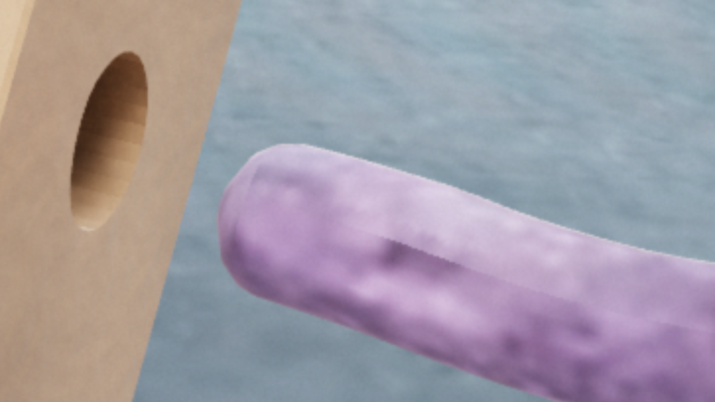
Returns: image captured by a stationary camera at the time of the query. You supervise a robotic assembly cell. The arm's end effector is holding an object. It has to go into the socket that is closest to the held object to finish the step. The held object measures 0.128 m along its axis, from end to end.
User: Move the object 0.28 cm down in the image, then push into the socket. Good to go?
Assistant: Not yet. That move goes the wrong way. Tilt the object's tail end 4.0 deg up in the image, pivoting on its leading end. Shift the object 0.28 cm up in the image. Then push it straight in.
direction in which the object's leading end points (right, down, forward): [-0.91, -0.28, 0.29]
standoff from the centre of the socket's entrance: 1.29 cm
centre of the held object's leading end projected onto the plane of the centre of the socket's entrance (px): (100, 170)
